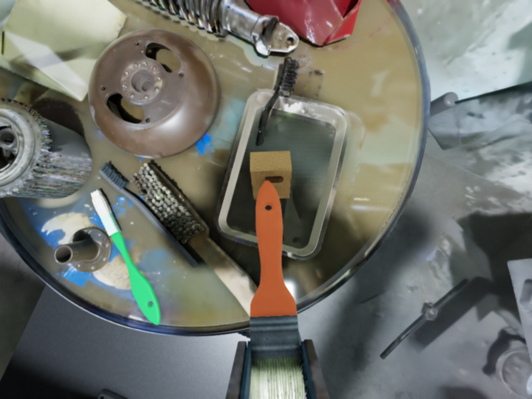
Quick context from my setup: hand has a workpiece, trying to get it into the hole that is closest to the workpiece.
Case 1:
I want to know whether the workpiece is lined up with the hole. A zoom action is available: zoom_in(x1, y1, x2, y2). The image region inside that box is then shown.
zoom_in(230, 140, 330, 240)
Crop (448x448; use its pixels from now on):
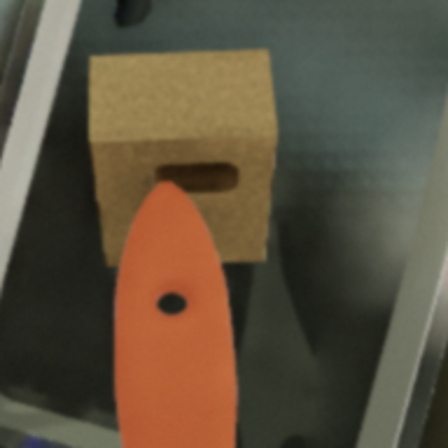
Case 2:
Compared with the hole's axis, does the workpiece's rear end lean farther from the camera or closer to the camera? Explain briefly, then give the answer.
If it were straight, the workpiece would be seen about 53° from end-on
It's seen about 63° from end-on
Its rear end leans 63 - 53 = 10° farther from the camera, so its leading end points closer to the camera
Answer: farther
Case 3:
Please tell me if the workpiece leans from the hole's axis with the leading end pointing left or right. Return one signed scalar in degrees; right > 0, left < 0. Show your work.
Leading end at [166, 186]
30 mm back along its center line: [172, 322]
If it were straight, that would be at [170, 310]
The difference has a component of 1.6 px right
At about 5.18 px/mm, that's 1.6 / 5.18 = 0.3 mm
Its rear end leans asin(0.3 / 30) = 1° that way, so its leading end points left
Answer: -1
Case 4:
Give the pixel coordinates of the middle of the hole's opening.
[195, 178]
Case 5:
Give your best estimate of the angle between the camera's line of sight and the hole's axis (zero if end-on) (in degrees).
52
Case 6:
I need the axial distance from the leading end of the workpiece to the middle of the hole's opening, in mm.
1.4
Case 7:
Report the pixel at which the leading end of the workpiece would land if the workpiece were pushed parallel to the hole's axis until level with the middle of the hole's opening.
[166, 180]
